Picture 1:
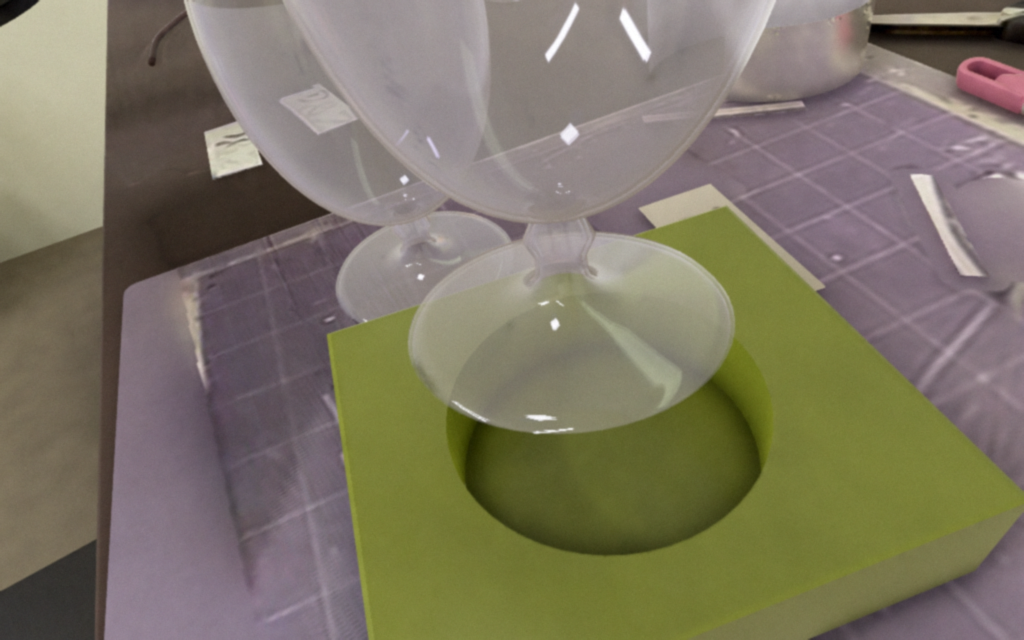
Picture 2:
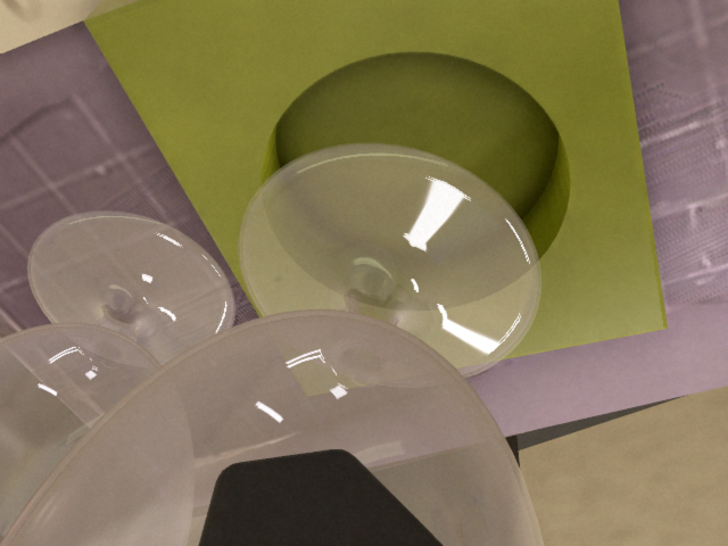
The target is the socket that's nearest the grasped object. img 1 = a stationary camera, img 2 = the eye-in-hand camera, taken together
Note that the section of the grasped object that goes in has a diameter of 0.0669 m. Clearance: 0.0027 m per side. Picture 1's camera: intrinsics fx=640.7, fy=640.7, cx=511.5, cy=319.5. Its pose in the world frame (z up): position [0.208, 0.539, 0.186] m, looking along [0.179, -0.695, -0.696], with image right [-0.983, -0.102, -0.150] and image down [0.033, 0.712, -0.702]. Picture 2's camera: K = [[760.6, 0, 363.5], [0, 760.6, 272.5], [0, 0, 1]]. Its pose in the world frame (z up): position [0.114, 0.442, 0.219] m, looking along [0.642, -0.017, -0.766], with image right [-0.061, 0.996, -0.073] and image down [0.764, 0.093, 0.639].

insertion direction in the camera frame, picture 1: [0.15, 0.70, 0.70]
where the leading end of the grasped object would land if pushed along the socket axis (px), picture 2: (389, 218)
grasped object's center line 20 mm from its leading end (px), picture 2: (366, 338)
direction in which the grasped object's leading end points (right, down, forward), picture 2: [0.21, -0.61, 0.77]
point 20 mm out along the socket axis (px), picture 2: (410, 250)
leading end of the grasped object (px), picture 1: (566, 317)
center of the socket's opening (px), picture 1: (602, 401)
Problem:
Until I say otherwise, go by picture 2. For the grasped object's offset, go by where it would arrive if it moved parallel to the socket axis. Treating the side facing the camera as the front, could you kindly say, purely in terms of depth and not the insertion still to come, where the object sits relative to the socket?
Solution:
Behind it
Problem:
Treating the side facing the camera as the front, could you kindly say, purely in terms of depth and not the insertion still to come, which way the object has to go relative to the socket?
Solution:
Toward the front
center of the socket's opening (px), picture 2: (413, 198)
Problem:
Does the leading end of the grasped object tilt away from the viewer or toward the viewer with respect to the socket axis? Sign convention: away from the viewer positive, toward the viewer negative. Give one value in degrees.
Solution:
1.1
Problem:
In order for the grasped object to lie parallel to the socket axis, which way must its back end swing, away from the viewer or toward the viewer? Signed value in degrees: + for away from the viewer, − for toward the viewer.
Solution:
1.1
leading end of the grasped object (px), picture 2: (385, 277)
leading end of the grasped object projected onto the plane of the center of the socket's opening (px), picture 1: (575, 384)
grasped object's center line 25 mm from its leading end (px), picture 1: (556, 210)
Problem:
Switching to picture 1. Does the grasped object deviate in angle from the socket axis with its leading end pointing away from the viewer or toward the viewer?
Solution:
toward
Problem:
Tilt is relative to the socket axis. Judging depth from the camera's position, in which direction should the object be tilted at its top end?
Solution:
Toward the camera's position
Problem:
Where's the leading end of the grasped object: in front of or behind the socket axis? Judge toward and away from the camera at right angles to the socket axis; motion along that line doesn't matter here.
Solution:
behind
